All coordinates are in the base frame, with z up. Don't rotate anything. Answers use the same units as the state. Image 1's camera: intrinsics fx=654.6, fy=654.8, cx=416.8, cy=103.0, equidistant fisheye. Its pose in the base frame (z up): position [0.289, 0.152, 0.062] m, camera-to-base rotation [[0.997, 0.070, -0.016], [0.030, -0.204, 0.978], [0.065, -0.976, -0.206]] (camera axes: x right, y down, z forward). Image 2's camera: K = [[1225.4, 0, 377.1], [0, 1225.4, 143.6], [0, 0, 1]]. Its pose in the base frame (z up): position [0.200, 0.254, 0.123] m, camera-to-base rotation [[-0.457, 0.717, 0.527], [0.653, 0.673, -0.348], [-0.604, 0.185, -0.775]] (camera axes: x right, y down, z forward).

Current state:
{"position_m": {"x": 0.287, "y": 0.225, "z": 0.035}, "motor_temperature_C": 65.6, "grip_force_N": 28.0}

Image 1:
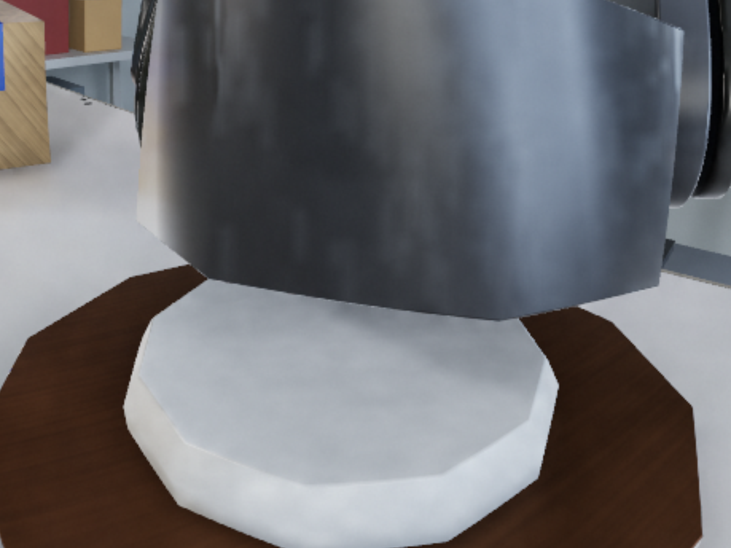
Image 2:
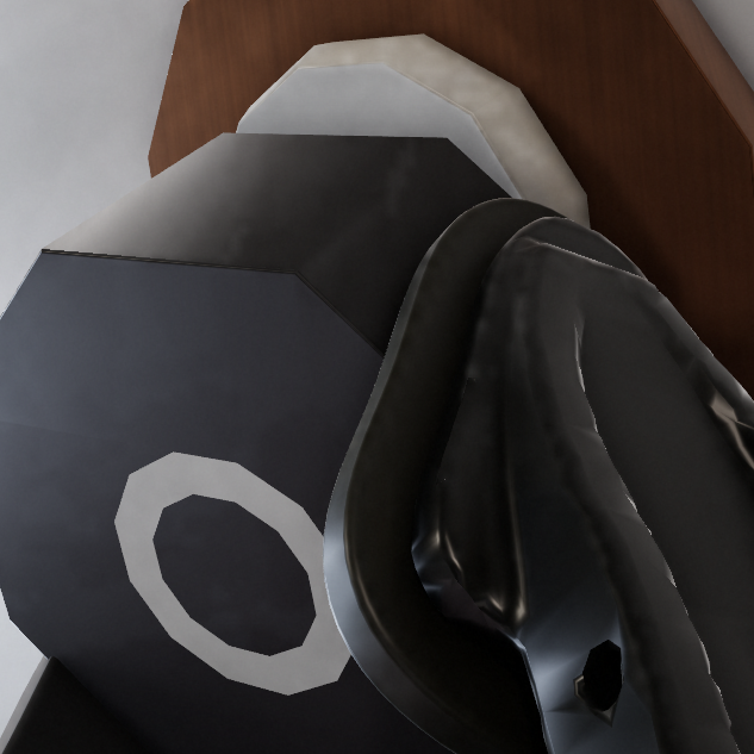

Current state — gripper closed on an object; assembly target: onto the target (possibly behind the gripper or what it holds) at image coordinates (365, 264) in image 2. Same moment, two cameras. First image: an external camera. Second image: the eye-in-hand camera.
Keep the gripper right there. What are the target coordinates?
{"x": 0.287, "y": 0.225, "z": 0.035}
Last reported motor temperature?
65.6 C
